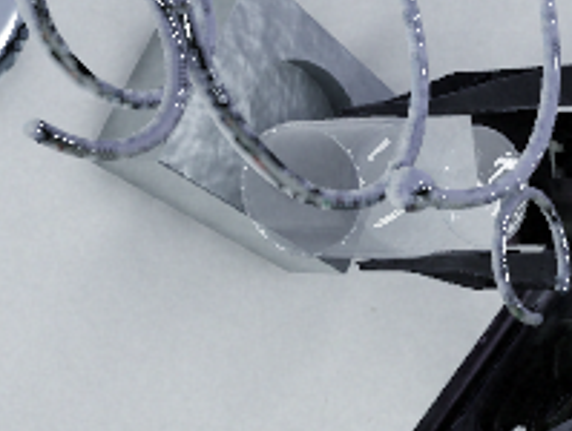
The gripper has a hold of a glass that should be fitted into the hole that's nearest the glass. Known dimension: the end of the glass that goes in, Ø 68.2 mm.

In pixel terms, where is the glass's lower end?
(306, 190)
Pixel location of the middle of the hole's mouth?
(305, 132)
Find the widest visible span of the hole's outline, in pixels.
146 px
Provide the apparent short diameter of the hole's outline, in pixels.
115 px
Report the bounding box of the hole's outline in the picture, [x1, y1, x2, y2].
[242, 59, 359, 203]
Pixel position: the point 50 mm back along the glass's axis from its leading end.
(383, 188)
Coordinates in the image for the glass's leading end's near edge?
(240, 190)
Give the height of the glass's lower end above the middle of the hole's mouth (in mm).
5 mm
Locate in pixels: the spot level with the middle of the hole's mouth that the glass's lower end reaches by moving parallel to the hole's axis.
(298, 189)
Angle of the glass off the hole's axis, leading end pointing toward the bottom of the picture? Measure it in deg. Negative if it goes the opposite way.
3
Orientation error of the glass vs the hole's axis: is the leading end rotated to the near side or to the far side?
far side
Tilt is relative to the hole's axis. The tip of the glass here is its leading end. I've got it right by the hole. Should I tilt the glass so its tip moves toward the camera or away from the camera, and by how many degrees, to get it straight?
Tip toward the camera, 7°
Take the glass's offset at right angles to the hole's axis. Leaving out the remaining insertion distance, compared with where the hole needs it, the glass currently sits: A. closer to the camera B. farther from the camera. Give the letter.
A
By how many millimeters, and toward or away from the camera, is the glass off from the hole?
7 mm toward the camera.
